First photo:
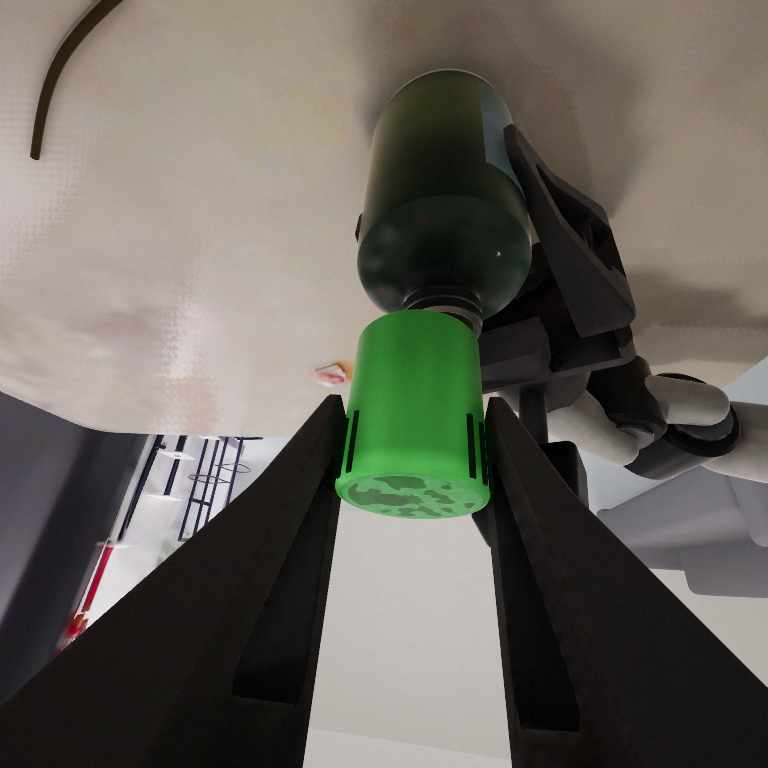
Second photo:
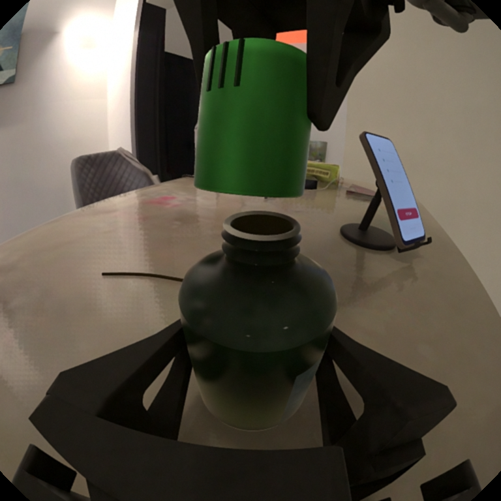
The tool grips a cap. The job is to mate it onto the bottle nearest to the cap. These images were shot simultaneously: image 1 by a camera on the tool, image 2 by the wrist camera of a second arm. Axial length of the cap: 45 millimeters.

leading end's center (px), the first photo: (417, 352)
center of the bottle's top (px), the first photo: (441, 333)
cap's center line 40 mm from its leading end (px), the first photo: (411, 478)
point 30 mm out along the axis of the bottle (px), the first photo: (441, 420)
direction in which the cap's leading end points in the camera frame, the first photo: [0.08, -0.82, 0.56]
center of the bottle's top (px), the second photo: (262, 221)
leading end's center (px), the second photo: (248, 188)
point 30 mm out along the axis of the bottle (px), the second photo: (266, 125)
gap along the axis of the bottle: 9 mm
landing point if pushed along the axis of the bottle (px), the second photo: (248, 214)
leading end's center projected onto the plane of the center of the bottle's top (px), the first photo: (417, 327)
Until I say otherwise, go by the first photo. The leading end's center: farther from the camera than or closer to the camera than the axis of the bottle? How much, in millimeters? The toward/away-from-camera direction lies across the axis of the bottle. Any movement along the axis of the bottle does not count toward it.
closer, 3 mm
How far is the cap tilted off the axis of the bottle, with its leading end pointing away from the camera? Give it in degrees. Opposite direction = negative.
7
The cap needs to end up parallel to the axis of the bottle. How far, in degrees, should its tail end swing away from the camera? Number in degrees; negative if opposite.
7
